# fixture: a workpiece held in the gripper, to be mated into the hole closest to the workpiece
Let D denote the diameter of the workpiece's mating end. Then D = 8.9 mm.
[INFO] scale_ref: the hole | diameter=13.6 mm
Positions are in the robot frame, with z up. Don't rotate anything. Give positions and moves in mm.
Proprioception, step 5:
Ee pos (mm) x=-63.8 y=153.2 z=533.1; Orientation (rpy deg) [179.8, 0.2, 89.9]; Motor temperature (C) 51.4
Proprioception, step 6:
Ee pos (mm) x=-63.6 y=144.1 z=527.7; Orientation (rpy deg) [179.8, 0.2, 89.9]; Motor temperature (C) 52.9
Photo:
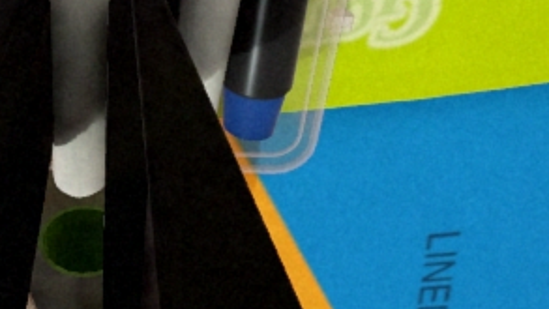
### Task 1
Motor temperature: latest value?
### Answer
52.9 C
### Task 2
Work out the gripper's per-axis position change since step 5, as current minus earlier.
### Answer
x=0.2 y=-9.1 z=-5.4
